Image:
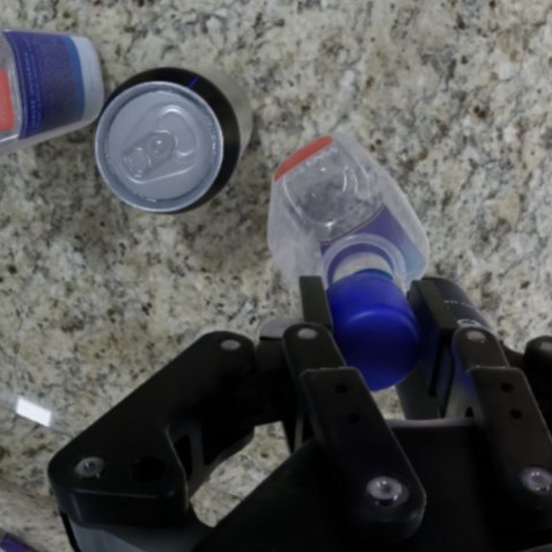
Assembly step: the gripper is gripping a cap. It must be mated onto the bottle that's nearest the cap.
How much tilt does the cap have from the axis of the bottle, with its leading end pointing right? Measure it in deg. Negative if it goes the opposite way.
-1
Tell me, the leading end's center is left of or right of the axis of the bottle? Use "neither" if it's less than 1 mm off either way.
Left
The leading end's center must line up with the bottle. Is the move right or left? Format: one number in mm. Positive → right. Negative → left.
4
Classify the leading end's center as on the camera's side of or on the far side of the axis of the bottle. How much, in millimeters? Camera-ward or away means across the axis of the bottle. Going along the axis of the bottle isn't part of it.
Far side, 2 mm
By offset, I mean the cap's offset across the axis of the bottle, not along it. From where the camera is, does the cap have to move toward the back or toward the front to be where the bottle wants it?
front
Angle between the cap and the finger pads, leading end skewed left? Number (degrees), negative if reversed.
1
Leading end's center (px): (361, 315)
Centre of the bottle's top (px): (369, 298)
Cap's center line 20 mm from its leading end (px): (372, 348)
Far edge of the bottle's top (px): (379, 330)
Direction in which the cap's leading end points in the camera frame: [-0.06, -0.41, 0.91]
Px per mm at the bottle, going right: 3.0
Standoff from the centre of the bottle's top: 6 mm
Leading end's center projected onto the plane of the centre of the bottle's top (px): (359, 307)
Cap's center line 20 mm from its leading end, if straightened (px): (371, 346)
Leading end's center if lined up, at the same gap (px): (372, 306)
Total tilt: 2 deg
